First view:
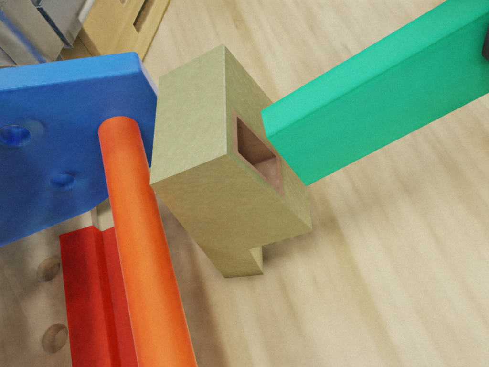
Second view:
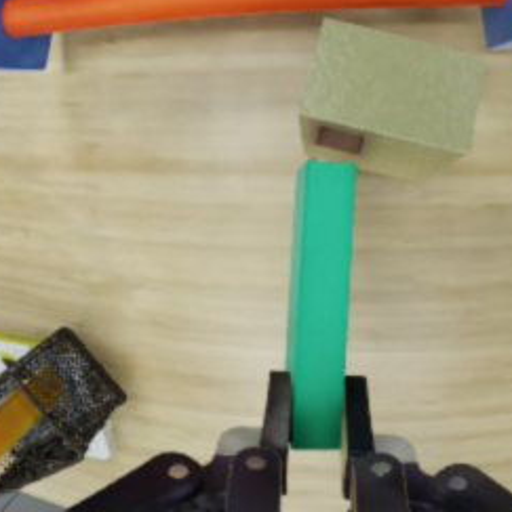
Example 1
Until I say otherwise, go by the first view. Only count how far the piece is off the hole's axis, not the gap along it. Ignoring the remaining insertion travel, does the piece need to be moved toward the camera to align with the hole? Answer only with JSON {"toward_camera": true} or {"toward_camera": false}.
{"toward_camera": false}
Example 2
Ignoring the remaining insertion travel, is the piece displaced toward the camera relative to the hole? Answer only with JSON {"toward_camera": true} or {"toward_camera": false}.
{"toward_camera": true}
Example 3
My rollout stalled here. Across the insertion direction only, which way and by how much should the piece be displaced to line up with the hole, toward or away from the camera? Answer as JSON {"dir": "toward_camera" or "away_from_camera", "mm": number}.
{"dir": "away_from_camera", "mm": 2}
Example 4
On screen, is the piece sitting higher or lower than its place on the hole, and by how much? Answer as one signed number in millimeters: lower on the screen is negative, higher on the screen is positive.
-2 mm
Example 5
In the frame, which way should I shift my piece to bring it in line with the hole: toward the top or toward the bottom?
top
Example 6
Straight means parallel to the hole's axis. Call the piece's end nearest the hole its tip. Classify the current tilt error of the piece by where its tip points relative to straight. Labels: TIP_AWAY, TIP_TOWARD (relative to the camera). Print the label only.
TIP_TOWARD
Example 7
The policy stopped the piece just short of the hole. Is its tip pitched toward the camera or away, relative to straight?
Its tip is pitched toward the camera.
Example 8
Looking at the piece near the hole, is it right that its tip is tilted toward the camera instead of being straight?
Yes
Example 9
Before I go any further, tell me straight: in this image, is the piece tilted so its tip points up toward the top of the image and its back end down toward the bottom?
No
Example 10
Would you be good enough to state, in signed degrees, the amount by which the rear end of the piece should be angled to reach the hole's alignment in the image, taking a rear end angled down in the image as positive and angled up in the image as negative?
+8°
